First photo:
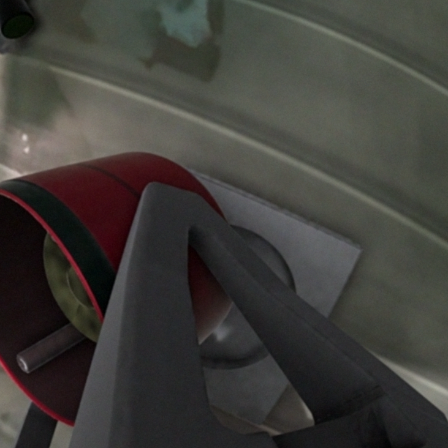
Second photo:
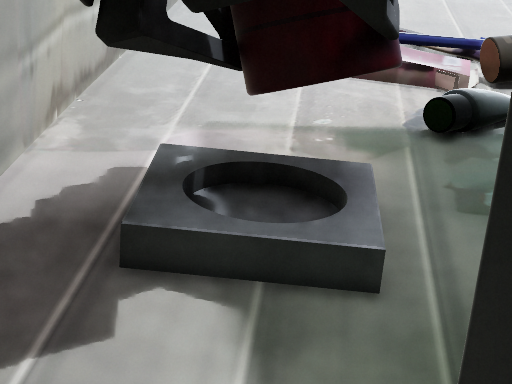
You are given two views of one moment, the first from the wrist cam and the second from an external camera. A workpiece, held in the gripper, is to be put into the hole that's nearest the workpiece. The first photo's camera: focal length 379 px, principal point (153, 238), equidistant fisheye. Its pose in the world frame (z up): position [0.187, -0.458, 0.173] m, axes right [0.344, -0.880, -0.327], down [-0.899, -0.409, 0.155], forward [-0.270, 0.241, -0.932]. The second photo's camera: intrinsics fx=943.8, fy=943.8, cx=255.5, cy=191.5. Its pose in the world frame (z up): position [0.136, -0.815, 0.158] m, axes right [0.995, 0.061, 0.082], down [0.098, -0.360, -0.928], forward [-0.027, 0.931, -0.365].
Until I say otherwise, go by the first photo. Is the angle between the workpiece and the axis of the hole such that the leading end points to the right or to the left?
Right
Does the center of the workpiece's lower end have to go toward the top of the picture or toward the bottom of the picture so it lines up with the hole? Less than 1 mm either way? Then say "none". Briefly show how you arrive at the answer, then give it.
Leading end at (148, 251), hole at (218, 301)
Gap along the axis ≈ 40.8 mm
Pushed straight in, it lands at (181, 233)
Its miss has a component of 64.5 px toward the top of the picture
Scale that way ≈ 2.26 px/mm
Offset = 64.5 / 2.26 = 28.5 mm
Answer: Down
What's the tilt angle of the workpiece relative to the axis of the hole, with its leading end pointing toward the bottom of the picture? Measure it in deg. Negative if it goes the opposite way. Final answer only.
-10
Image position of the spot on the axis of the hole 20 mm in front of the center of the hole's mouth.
(209, 317)
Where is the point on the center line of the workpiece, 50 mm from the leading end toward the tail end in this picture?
(21, 318)
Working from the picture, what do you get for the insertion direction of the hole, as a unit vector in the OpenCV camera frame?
[0.33, -0.15, 0.93]
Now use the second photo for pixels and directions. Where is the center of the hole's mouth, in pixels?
(265, 189)
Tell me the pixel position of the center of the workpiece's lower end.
(324, 81)
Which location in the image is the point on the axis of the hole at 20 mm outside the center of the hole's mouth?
(269, 143)
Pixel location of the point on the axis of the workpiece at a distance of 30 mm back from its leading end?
(311, 9)
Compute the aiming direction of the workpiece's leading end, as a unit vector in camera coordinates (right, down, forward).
[0.19, 0.98, 0.11]
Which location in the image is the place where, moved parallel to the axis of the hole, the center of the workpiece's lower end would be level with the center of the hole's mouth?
(314, 172)
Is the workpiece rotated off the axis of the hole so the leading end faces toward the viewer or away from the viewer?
Toward
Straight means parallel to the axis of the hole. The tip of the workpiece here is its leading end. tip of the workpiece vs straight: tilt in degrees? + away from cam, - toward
-14°
